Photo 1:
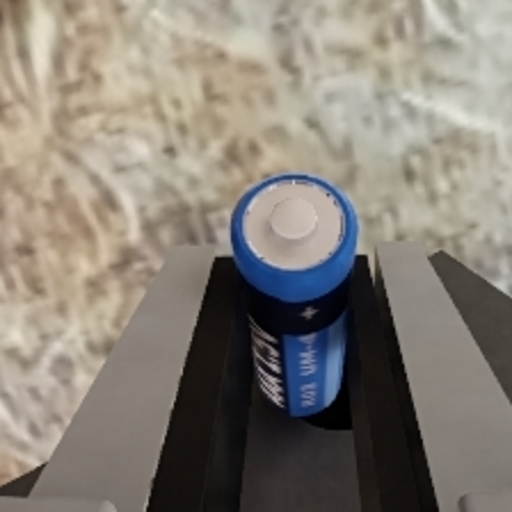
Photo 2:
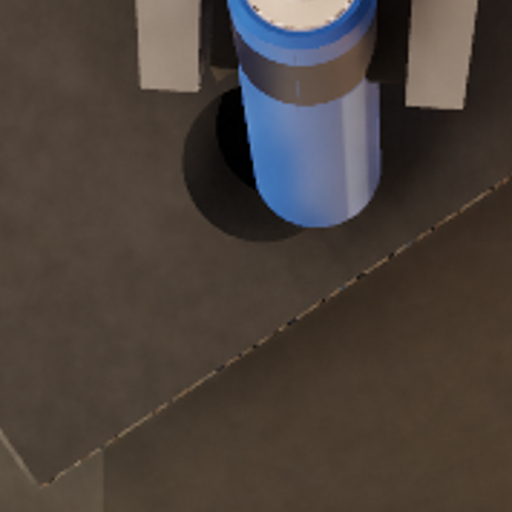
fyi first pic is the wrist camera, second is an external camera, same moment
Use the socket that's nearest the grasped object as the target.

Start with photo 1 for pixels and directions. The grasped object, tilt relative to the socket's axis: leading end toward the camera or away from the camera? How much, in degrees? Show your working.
If it were straight, the grasped object would be seen about 43° from end-on
It's seen about 17° from end-on
Its tail end leans 43 - 17 = 26° toward the camera, so its leading end points away from the camera
Final answer: away, 26°
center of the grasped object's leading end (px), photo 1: (299, 378)
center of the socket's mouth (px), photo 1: (337, 390)
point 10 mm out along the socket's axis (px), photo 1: (340, 333)
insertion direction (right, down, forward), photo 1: [-0.04, 0.77, 0.63]
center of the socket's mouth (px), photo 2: (261, 163)
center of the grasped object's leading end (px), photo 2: (317, 170)
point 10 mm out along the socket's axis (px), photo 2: (250, 179)
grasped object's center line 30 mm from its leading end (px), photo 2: (306, 38)
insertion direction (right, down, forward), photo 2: [0.05, -0.13, 0.99]
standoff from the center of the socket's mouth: 2.3 mm
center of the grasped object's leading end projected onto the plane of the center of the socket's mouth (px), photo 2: (319, 167)
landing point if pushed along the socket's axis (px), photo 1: (299, 390)
